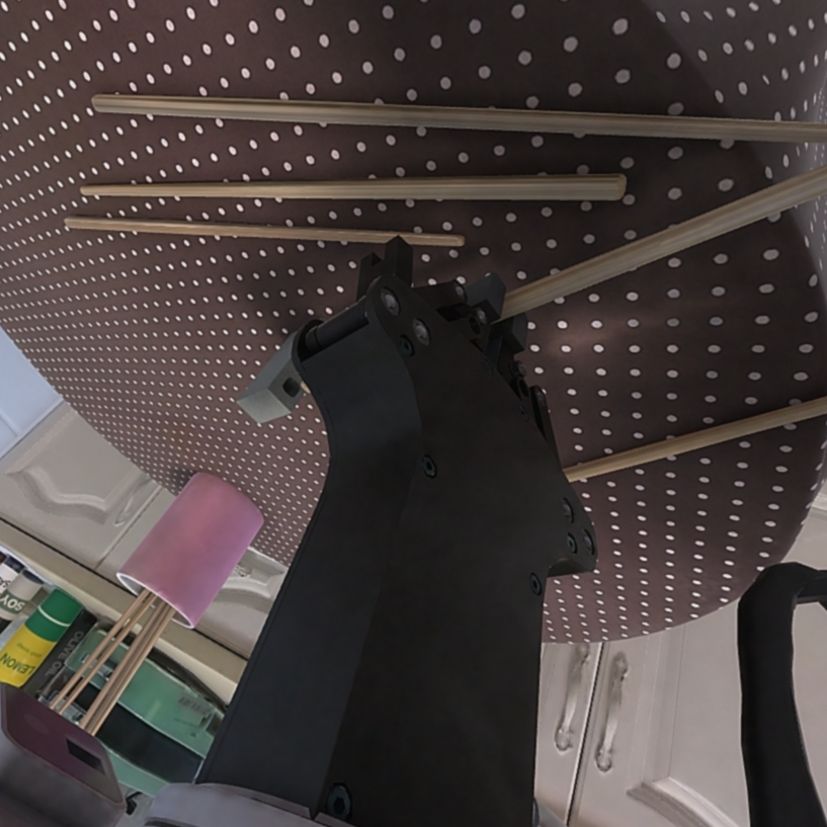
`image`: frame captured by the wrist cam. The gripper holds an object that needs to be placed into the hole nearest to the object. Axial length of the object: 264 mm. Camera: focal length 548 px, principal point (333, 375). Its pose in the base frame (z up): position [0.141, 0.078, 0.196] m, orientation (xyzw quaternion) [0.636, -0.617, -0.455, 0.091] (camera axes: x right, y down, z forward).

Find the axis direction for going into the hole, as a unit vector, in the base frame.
[-0.59, 0.81, 0.00]

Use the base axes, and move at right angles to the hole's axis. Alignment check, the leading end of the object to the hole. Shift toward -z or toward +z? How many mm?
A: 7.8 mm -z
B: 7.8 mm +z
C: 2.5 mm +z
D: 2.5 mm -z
D

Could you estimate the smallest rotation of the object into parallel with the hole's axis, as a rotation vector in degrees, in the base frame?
[-2, -2, 1]

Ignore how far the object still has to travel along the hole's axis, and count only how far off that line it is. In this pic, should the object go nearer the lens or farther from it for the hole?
Farther

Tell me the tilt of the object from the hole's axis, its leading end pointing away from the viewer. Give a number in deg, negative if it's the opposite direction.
-3

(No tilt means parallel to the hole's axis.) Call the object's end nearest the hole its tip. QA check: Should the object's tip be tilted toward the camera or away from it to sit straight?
The tip should be tilted 3° away from the camera.

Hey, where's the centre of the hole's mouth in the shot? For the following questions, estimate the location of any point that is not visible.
(291, 387)

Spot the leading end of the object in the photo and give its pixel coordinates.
(306, 385)

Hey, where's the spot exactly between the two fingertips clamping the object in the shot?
(486, 306)

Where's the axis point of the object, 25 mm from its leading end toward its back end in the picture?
(342, 371)

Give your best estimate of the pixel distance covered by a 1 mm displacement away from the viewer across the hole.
1.7

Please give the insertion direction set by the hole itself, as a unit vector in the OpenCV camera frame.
[-0.60, 0.24, 0.77]

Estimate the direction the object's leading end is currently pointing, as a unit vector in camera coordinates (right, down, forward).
[-0.63, 0.25, 0.73]

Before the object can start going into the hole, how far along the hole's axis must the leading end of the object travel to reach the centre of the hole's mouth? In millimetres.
13.9 mm

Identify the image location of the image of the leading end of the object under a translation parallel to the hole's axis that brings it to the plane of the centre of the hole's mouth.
(289, 391)

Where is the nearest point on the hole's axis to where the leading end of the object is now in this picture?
(308, 380)
